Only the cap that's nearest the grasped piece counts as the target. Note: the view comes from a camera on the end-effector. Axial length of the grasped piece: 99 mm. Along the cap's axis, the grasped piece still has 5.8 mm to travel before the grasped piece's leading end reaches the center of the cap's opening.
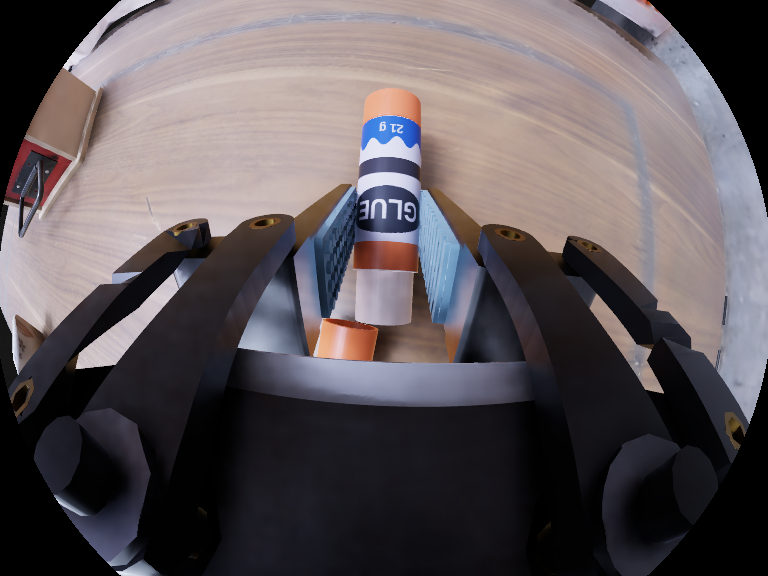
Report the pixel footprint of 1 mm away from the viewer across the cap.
0.3
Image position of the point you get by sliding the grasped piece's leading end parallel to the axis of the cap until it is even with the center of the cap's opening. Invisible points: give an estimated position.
[380, 333]
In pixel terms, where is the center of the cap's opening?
[350, 324]
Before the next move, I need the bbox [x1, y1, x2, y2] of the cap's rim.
[325, 318, 375, 329]
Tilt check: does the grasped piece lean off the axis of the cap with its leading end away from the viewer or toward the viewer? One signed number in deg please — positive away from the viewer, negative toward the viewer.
4
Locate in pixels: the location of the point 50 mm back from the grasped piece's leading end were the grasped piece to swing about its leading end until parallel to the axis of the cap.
[404, 203]
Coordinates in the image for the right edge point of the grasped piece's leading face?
[410, 321]
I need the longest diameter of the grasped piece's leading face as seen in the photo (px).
56 px
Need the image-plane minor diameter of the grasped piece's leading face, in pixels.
9 px
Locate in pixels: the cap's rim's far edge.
[352, 321]
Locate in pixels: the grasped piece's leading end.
[383, 320]
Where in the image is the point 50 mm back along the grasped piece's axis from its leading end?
[388, 199]
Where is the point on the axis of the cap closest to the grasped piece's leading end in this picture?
[352, 311]
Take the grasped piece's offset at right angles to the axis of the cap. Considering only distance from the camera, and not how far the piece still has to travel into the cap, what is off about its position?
It is too close to the camera
